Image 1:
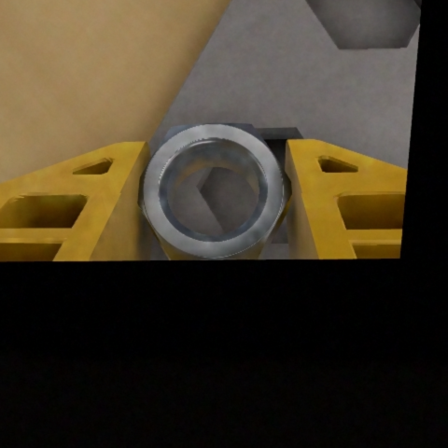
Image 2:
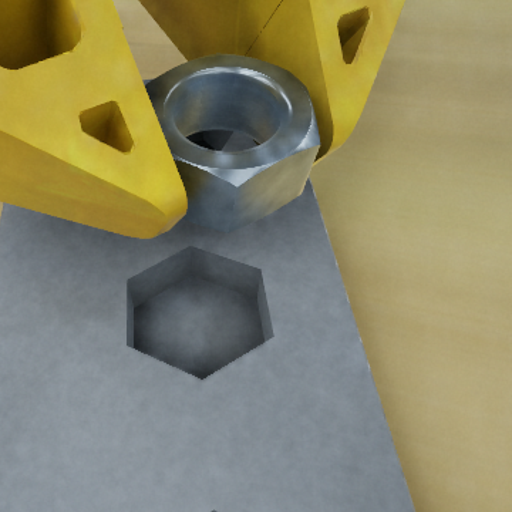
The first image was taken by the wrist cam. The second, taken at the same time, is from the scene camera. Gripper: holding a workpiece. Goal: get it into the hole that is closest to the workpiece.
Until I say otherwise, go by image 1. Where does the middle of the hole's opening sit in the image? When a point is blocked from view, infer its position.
(264, 185)

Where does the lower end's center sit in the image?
(214, 209)

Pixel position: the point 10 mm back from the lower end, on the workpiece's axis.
(212, 191)

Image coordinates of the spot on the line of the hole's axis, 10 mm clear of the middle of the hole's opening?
(268, 175)

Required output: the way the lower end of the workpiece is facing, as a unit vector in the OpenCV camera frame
[0.07, 0.28, 0.96]

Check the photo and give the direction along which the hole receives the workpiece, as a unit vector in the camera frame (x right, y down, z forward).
[0.05, 0.14, 0.99]

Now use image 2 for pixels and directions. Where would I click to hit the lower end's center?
(218, 168)

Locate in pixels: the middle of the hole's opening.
(195, 306)

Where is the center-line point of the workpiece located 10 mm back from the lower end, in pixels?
(226, 116)

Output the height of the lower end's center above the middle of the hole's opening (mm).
19.8

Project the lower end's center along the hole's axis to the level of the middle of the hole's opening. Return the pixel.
(217, 251)

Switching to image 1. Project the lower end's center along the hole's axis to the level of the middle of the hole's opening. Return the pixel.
(215, 223)

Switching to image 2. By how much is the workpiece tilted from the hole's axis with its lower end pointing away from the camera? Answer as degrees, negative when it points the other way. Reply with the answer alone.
6

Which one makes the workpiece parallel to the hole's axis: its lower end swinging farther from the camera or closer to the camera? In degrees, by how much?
6° closer

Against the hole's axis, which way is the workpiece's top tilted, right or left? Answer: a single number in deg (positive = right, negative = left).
5

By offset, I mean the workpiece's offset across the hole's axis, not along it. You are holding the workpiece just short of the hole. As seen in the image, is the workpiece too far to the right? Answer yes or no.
Yes

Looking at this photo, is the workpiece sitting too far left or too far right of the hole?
It's sitting too far right.

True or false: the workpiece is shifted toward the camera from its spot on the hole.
False

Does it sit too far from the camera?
Yes.

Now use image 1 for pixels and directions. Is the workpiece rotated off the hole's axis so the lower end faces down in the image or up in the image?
Down

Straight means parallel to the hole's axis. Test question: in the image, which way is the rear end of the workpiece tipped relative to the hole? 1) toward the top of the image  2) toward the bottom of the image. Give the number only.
1
